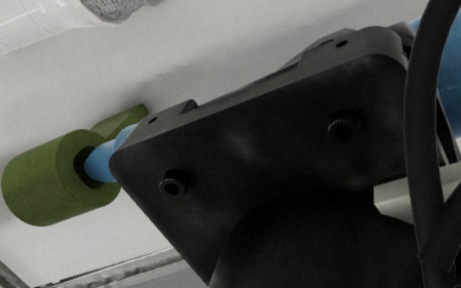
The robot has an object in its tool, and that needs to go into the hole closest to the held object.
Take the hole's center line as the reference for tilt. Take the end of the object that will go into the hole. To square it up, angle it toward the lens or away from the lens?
Toward the lens

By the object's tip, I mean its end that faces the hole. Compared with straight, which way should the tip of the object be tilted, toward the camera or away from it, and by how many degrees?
Toward the camera, 12°

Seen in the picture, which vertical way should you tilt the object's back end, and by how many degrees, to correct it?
Up, 5°

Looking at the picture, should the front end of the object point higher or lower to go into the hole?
lower

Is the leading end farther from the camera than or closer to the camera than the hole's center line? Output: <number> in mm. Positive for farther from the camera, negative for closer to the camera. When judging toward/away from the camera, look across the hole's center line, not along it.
0

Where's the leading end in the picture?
(97,165)

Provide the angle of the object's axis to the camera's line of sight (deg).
35°

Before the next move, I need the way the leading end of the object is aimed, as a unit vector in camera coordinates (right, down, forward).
[-0.86, 0.21, 0.47]

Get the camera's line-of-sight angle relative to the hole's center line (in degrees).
47°

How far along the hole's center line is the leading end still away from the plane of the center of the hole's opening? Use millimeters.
4 mm

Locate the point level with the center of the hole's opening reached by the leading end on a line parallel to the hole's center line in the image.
(92,167)
